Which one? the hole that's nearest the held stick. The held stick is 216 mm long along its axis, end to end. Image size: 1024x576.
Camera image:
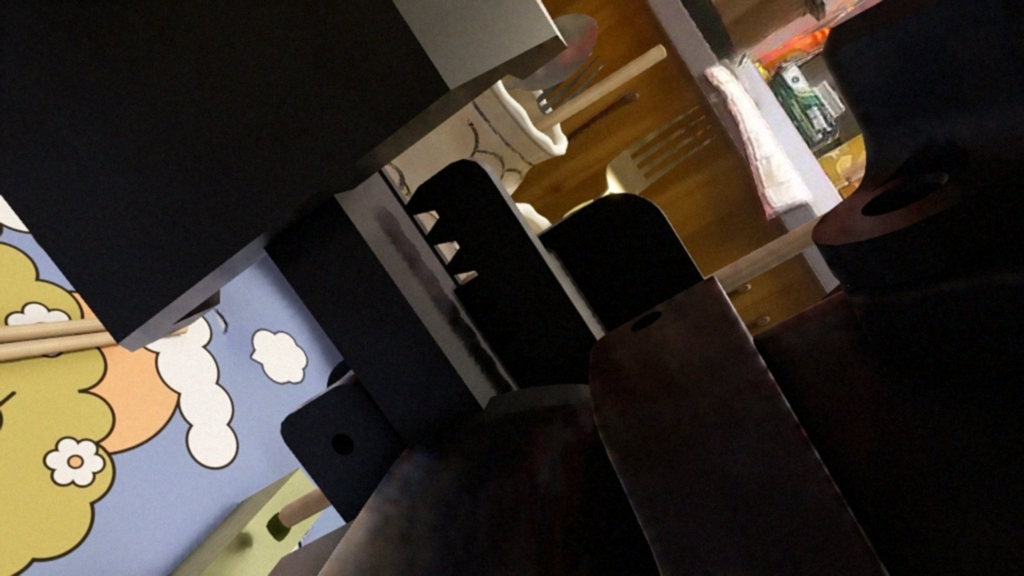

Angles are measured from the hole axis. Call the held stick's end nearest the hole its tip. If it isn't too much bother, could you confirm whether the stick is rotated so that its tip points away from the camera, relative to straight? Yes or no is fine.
No

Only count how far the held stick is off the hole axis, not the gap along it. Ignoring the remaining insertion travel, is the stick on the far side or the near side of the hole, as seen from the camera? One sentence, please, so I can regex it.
It is on the near side.
